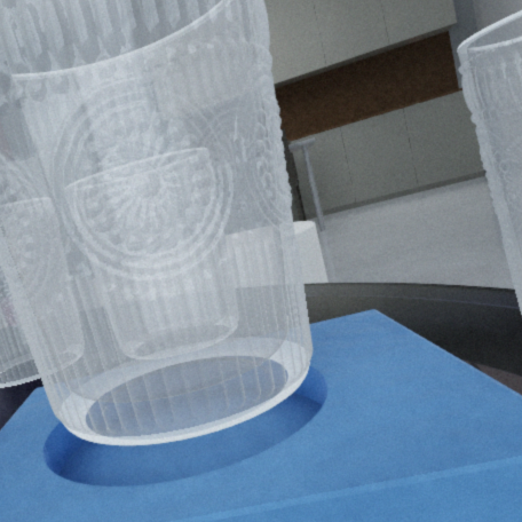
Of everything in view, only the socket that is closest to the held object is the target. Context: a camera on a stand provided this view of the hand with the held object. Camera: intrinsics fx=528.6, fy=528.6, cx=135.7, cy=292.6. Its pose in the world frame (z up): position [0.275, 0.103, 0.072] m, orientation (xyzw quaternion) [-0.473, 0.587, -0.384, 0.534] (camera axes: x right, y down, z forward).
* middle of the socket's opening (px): (180, 407)
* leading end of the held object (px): (184, 391)
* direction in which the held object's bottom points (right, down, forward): [0.25, 0.96, 0.13]
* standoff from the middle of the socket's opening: 2.8 mm
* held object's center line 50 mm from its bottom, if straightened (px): (134, 207)
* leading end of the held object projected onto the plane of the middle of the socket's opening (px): (187, 401)
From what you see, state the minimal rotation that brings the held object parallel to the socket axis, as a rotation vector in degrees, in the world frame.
[-1, 0, 0]
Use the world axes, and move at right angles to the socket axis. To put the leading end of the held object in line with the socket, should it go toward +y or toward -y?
+y
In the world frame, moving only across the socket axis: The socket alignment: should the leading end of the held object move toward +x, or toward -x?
-x
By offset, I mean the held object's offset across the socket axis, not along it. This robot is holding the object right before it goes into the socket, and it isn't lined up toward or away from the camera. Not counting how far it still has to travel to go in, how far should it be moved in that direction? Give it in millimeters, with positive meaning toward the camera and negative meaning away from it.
+2.8 mm
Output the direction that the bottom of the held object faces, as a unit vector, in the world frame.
[0.00, 0.02, -1.00]
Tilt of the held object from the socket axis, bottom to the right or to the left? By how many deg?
left, 1°
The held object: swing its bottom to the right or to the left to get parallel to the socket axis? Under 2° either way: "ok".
ok
